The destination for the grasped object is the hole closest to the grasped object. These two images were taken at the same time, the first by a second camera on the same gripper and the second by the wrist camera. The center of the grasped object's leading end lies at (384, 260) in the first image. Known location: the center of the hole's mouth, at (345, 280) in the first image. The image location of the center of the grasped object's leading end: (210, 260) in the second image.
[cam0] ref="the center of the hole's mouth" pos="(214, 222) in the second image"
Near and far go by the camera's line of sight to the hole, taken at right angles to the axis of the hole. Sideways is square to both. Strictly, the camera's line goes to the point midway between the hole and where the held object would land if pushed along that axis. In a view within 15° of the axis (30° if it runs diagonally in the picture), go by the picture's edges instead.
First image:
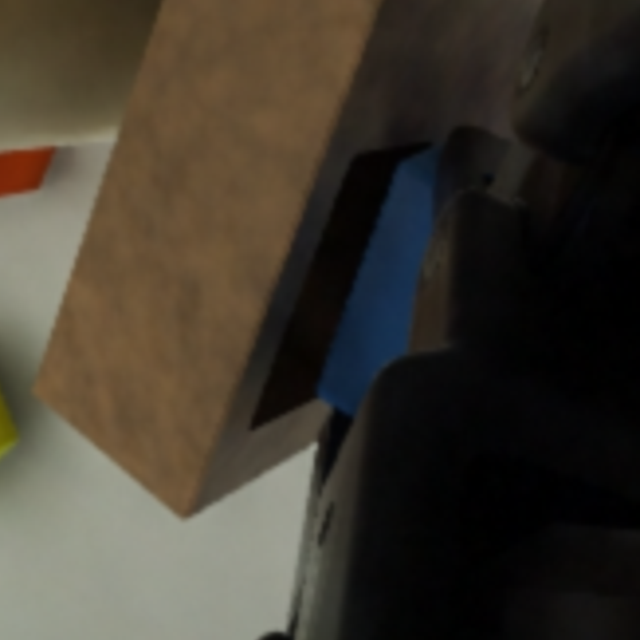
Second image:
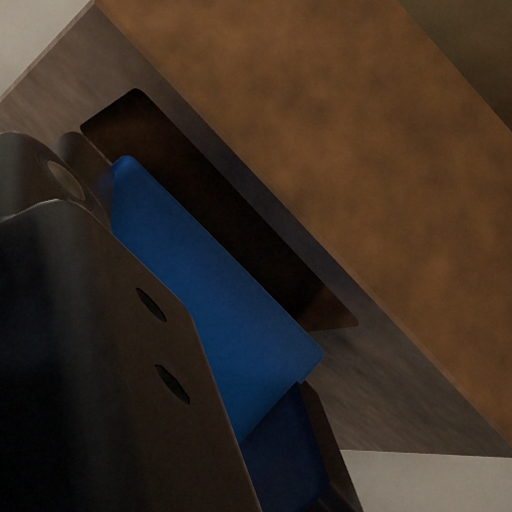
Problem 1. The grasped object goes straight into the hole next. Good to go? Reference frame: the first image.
Not yet. Swing the grasped object's back end 4° toward the camera, pivoting on its leading end. Twist it 5° clockwise, as seen from its back end. Move the grasped object 5 mm down in the image and 2 mm toward the camera. Then slide it straight in.
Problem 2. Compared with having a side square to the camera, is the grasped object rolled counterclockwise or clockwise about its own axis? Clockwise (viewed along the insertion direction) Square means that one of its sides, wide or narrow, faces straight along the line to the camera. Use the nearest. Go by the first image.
counterclockwise
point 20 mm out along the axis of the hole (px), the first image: (479, 368)
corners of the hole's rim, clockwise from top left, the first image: (351, 154), (437, 137), (340, 385), (245, 436)
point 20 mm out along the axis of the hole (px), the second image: (104, 346)
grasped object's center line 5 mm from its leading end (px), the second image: (182, 289)
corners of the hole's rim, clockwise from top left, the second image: (77, 127), (135, 83), (364, 325), (280, 336)
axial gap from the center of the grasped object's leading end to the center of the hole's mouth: 2 mm
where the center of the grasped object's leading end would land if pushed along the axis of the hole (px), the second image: (222, 246)
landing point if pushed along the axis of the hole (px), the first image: (369, 251)
